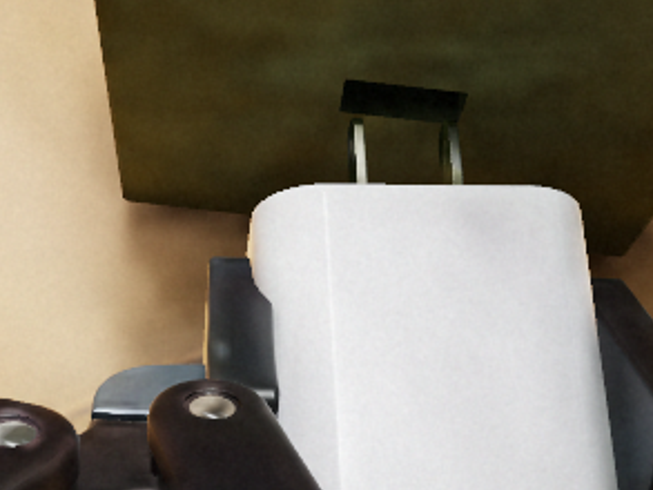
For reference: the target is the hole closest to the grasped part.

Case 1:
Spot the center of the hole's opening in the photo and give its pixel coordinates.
(402, 102)

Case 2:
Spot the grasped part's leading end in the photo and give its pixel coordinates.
(401, 124)

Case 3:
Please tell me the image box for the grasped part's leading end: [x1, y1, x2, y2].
[346, 112, 456, 136]

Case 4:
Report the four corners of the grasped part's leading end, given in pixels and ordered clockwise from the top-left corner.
(352, 112), (456, 113), (447, 136), (346, 134)

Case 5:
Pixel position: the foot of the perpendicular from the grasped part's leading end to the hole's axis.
(401, 112)

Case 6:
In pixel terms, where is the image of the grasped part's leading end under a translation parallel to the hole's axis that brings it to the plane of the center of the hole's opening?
(401, 114)

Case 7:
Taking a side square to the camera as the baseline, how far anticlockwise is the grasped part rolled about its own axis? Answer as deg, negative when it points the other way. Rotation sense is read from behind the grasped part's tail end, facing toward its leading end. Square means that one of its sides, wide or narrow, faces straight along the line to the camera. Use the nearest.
-12

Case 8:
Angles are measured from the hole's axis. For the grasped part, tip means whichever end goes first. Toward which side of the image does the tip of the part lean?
Left

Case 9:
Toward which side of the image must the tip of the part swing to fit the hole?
Right

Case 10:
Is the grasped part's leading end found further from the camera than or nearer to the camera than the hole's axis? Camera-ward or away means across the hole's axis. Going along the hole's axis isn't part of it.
Further

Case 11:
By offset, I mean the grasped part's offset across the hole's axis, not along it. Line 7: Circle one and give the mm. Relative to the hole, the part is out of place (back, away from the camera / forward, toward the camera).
Back, away from the camera, 3.2 mm
